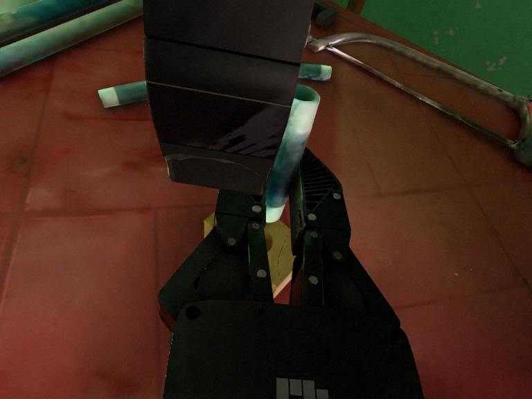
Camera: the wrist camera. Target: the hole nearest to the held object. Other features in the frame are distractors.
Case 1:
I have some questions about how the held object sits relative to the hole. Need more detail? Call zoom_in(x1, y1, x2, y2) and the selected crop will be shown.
zoom_in(170, 100, 350, 280)
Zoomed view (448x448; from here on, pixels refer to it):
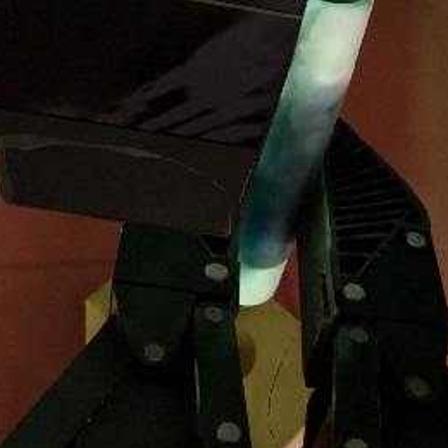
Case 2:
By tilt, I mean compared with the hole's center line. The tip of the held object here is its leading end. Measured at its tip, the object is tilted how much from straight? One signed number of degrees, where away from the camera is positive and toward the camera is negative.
-10°
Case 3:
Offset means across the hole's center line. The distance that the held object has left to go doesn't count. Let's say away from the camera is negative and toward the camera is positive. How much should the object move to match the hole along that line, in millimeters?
+6.4 mm
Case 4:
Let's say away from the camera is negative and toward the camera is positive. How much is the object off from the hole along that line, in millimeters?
-6.4 mm
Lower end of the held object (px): (242, 279)
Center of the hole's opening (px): (220, 351)
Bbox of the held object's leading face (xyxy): [208, 254, 276, 307]
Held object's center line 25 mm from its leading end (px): (260, 218)
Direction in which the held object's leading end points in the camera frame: [-0.18, 0.68, 0.71]
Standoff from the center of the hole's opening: 33.7 mm
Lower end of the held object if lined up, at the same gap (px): (237, 298)
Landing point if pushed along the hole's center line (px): (225, 333)
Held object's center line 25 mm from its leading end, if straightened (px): (257, 230)
